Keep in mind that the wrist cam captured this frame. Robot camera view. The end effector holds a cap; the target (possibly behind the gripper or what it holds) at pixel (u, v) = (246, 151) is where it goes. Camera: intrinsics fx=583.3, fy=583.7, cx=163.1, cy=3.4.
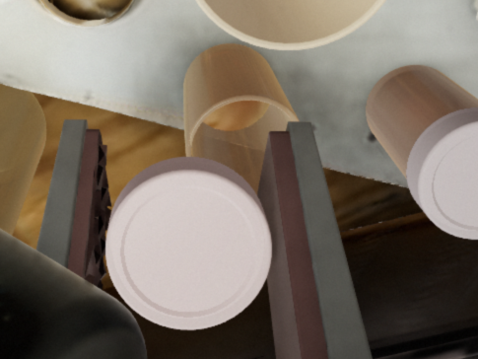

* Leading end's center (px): (187, 233)
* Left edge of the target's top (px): (186, 161)
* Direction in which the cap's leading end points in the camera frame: [0.02, -0.08, 1.00]
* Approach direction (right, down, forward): [0.00, -0.25, 0.97]
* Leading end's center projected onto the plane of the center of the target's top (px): (183, 171)
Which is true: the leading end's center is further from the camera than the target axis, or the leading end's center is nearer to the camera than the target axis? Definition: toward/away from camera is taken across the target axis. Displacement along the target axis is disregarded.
Further
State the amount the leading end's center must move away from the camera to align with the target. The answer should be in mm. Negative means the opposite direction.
-1.7
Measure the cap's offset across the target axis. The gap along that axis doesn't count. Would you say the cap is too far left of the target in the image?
Yes
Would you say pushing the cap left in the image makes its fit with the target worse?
Yes
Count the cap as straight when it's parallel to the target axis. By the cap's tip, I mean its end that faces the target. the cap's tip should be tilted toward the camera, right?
yes
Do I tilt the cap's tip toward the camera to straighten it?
Yes.
